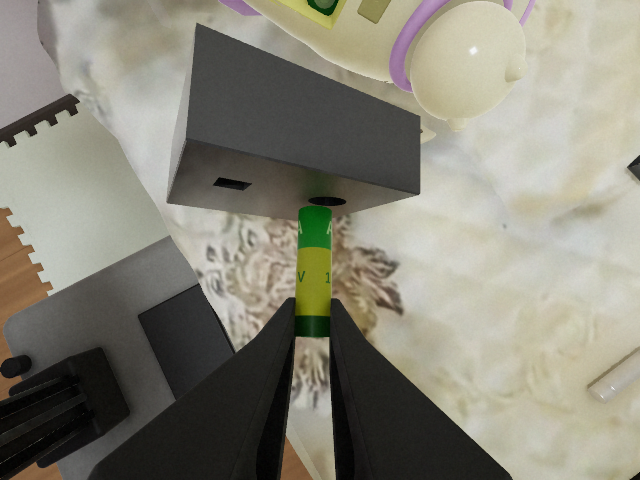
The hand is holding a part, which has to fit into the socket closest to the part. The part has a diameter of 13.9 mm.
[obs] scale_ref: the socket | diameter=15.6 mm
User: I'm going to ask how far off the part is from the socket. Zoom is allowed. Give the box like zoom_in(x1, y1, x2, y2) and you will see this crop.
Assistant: zoom_in(250, 160, 410, 320)
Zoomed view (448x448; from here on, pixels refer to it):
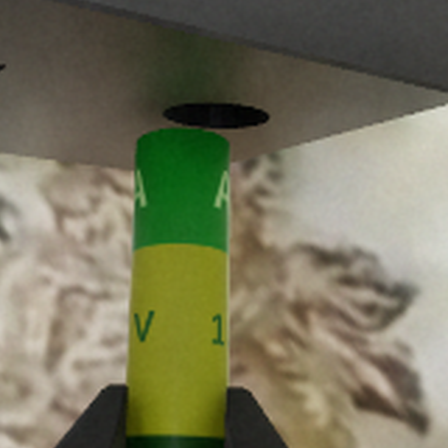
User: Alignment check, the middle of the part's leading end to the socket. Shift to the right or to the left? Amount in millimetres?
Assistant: right, 5 mm
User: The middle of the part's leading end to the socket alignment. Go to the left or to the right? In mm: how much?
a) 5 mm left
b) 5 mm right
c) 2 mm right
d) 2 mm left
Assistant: b
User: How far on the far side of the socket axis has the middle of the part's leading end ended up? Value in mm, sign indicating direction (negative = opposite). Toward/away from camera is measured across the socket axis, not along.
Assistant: 2
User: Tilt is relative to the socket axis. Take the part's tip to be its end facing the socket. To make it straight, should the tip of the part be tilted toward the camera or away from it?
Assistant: The tip should be tilted 11° toward the camera.
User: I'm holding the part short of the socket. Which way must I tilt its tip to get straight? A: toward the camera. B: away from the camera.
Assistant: A
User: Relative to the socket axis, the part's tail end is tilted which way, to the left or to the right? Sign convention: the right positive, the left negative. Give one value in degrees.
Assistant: 1
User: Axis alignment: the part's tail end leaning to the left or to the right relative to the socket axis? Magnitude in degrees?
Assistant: right, 1°
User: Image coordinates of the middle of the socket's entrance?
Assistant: [216, 116]
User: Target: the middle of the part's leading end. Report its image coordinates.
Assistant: [183, 137]
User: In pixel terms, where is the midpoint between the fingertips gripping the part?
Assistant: [176, 421]
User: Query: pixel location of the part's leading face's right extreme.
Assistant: [230, 139]
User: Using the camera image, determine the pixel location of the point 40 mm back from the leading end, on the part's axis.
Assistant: [176, 413]
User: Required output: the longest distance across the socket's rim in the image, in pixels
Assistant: 108 px
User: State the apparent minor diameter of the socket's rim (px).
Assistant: 26 px
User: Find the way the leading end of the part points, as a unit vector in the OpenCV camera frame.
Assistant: [0.02, -0.95, 0.30]
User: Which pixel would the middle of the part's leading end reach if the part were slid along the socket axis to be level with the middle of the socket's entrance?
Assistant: [184, 118]
